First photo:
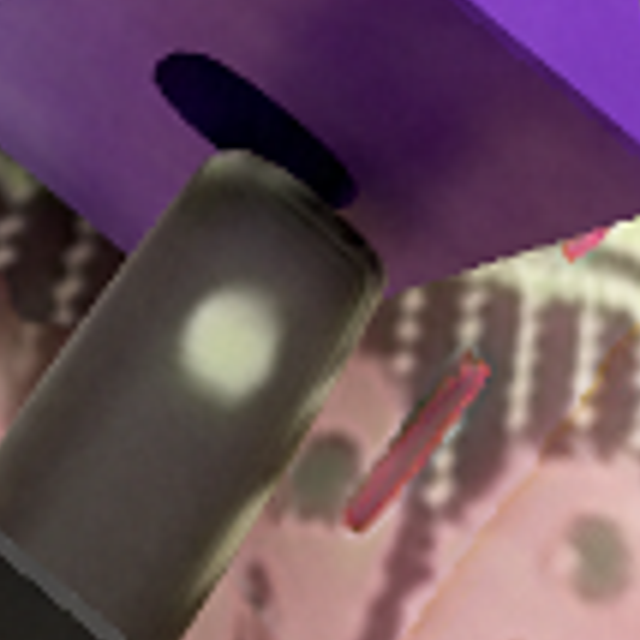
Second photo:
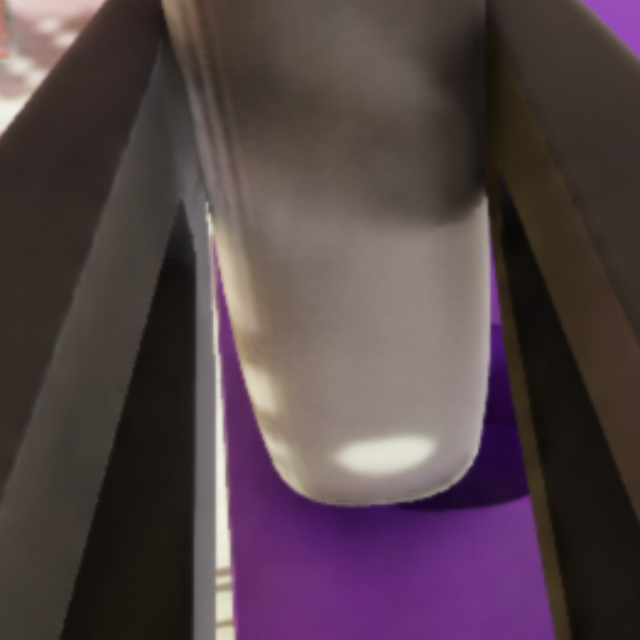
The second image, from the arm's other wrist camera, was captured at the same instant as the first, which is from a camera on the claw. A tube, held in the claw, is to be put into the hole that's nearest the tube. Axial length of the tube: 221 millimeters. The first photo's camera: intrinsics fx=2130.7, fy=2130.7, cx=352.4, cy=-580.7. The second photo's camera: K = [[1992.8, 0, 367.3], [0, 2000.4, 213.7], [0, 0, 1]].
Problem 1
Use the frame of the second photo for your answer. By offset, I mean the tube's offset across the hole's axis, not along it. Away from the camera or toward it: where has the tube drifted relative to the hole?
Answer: Toward it
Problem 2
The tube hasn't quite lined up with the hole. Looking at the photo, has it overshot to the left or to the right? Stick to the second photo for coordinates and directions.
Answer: It has overshot to the left.
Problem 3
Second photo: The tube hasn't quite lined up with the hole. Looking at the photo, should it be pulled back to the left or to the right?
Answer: It should be pulled back to the right.
